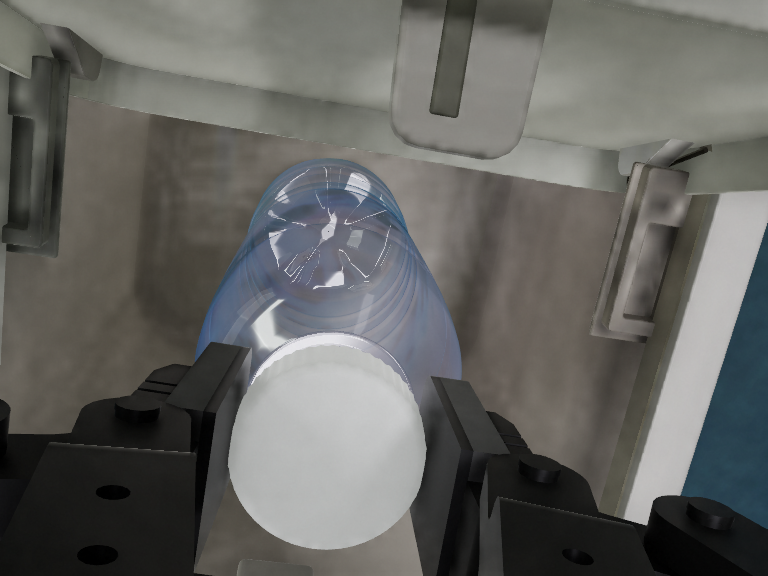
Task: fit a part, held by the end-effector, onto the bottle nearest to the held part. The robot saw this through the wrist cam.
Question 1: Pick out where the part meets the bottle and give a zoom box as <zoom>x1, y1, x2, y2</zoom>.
<zoom>180, 240, 510, 570</zoom>
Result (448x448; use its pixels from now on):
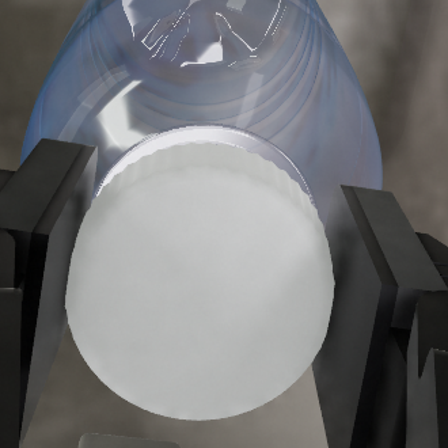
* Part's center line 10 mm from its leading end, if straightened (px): (202, 305)
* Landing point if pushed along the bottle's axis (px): (202, 236)
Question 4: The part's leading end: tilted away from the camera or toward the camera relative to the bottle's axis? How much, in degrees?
6° away
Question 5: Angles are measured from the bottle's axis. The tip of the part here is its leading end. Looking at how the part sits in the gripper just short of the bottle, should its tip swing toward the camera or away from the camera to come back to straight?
Its tip should swing 6° toward the camera.
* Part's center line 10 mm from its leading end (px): (200, 296)
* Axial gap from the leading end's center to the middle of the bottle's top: 8.2 mm
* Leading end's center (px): (202, 265)
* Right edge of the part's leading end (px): (329, 262)
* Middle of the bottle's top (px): (203, 235)
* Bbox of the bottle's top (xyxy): [85, 125, 319, 339]
